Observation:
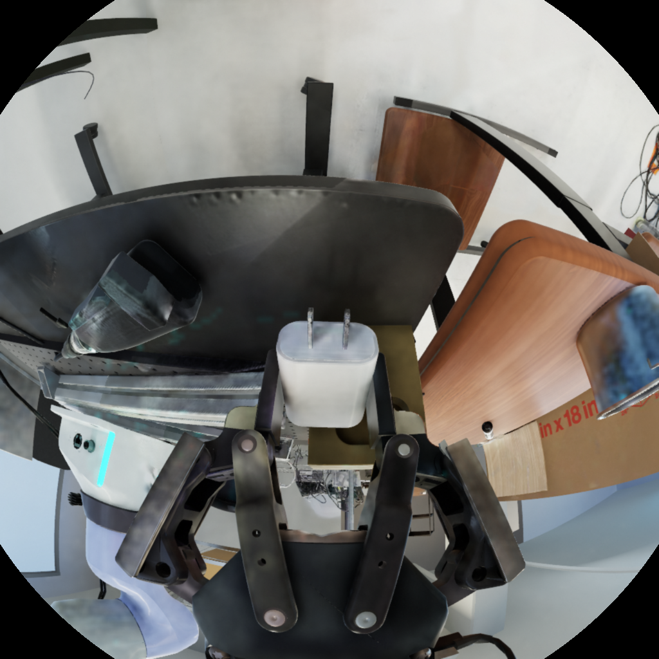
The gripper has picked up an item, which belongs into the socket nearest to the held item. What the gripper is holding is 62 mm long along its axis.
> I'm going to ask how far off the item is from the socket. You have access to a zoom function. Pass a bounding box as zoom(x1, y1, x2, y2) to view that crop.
zoom(210, 230, 460, 480)
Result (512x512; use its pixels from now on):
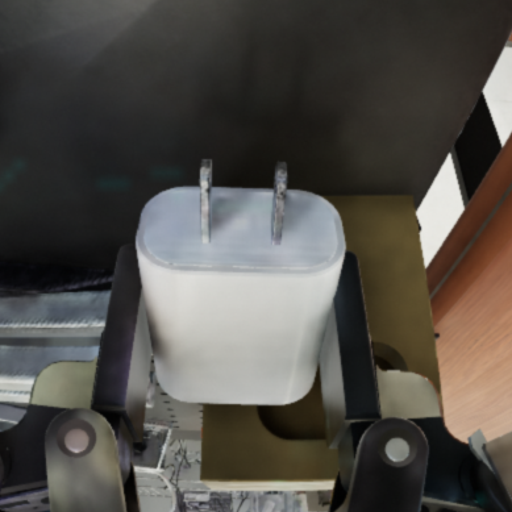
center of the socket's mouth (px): (334, 389)
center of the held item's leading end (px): (235, 364)
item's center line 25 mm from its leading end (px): (238, 301)
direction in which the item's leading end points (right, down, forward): [-0.03, 0.76, 0.65]
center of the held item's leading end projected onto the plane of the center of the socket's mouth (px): (239, 381)
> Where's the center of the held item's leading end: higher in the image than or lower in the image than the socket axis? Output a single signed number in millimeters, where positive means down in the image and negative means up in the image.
-3.1
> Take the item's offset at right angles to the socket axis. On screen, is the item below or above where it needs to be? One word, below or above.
above
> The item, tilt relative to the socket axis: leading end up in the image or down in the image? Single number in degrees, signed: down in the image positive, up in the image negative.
16
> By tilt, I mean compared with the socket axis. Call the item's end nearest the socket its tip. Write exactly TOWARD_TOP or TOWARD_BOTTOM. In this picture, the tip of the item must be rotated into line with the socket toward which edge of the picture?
TOWARD_TOP
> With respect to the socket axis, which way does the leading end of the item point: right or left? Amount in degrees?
4 degrees left
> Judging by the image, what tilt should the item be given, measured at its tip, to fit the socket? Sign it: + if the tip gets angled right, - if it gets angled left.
4°
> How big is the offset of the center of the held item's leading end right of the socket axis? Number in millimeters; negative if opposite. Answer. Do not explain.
-26.2
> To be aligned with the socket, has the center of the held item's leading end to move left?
no
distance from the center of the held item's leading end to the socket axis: 26.4 mm
